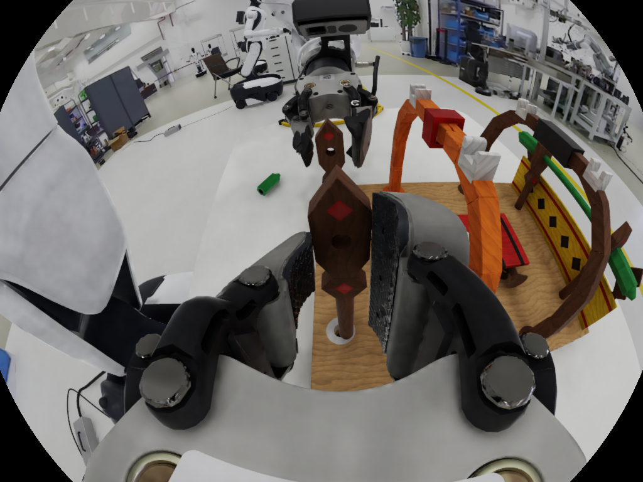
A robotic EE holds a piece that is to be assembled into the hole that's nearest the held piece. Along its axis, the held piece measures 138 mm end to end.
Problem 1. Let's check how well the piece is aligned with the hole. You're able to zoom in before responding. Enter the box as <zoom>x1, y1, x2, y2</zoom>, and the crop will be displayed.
<zoom>310, 280, 410, 380</zoom>
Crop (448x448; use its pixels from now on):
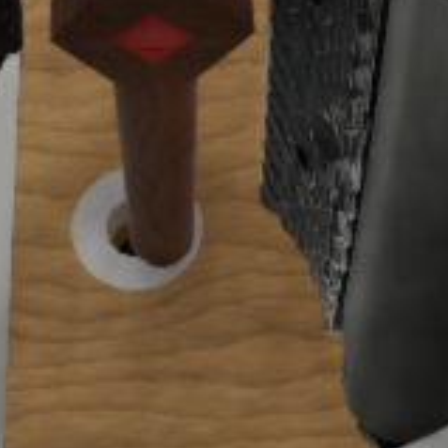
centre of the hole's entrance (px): [136, 227]
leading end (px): [162, 245]
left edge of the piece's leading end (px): [135, 249]
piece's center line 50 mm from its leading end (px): [156, 105]
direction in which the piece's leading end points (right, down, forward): [0.10, 0.71, 0.70]
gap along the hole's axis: 7.2 mm
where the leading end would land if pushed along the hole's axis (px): [163, 256]
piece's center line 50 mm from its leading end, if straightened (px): [149, 142]
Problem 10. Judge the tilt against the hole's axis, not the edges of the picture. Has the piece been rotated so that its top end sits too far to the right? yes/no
yes
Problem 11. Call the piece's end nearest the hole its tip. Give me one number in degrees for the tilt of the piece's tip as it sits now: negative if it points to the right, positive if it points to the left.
+2°
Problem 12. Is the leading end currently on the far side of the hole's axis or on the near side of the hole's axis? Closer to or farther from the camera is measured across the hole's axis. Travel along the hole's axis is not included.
near side
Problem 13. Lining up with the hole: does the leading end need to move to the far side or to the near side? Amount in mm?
far side, 6.3 mm
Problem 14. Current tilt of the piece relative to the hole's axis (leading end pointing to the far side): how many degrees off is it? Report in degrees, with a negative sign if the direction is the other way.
-6
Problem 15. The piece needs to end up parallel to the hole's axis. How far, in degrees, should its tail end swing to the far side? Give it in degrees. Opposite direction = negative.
-6
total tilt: 6°
